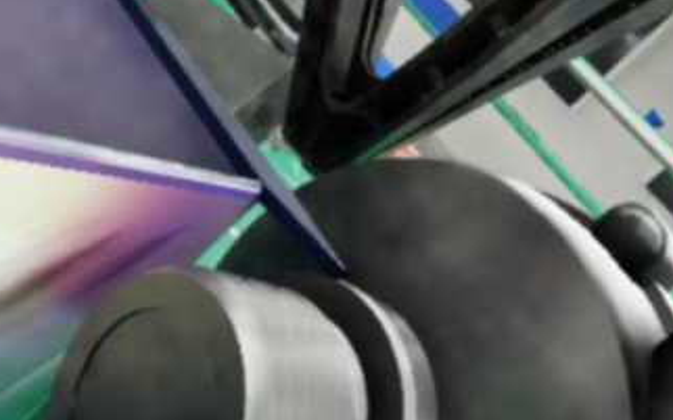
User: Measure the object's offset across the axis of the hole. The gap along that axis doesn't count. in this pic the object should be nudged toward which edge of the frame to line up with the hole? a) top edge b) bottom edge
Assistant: a
